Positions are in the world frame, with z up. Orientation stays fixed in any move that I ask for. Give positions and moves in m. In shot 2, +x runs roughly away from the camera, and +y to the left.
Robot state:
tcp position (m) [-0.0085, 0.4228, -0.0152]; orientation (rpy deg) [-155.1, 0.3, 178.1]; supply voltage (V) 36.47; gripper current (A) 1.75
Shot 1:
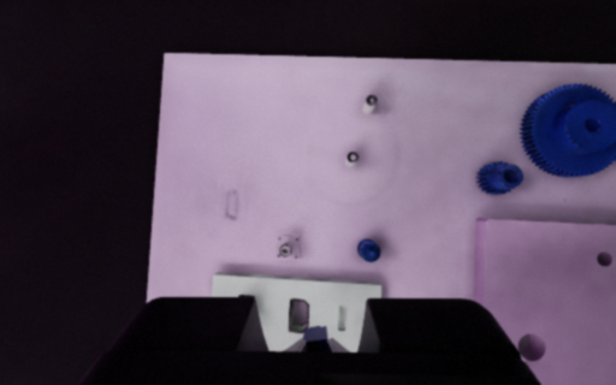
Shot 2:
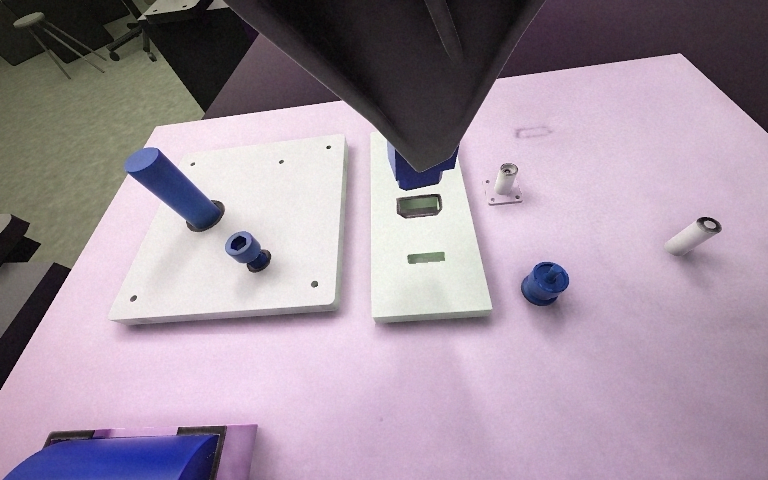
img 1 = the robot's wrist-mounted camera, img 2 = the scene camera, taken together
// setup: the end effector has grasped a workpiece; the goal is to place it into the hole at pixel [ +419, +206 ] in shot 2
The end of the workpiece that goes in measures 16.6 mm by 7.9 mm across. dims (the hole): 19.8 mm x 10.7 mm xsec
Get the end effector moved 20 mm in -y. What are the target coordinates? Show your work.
Now at [-0.0085, 0.4228, -0.0152]
Move by [0.0000, -0.0200, 0.0000]
x: -0.0085 + 0.0000 = -0.0085
y: 0.4228 - 0.0200 = 0.4028
z: -0.0152 + 0.0000 = -0.0152
Final answer: [-0.0085, 0.4028, -0.0152]
